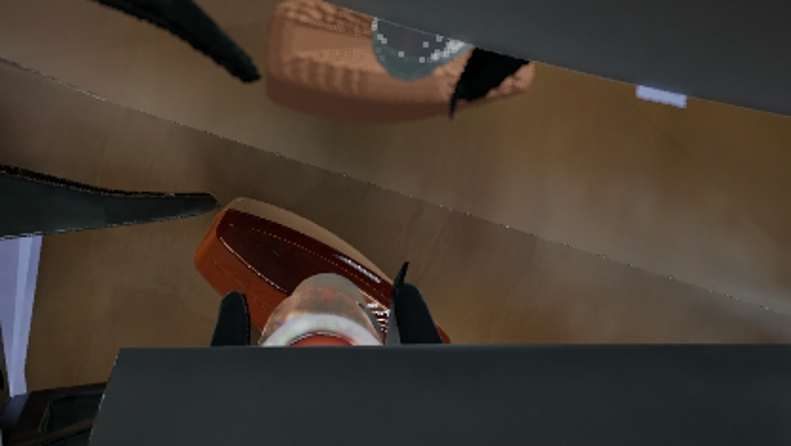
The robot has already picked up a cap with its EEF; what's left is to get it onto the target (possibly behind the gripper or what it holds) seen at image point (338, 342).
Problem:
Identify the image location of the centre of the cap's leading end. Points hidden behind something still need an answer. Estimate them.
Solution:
(318, 346)

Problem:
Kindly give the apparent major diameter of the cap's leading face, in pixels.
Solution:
118

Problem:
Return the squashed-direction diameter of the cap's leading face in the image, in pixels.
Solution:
115

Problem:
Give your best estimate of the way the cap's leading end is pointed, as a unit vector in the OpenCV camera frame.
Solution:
[0.03, 0.09, 1.00]

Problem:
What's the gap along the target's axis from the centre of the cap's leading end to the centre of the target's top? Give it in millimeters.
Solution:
Can't tell exactly when looking along the axis: roughly 0 to 6 mm. A look from the side would settle it.

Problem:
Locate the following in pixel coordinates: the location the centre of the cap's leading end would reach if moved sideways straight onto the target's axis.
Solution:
(339, 345)

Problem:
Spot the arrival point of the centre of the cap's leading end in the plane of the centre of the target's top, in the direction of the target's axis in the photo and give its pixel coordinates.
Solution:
(318, 343)

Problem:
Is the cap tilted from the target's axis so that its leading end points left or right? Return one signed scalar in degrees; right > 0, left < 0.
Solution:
3

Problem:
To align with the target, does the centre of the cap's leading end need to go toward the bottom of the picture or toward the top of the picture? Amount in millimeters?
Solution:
0.2 mm up

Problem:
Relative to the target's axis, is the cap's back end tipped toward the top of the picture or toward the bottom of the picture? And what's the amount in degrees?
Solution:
3 degrees up
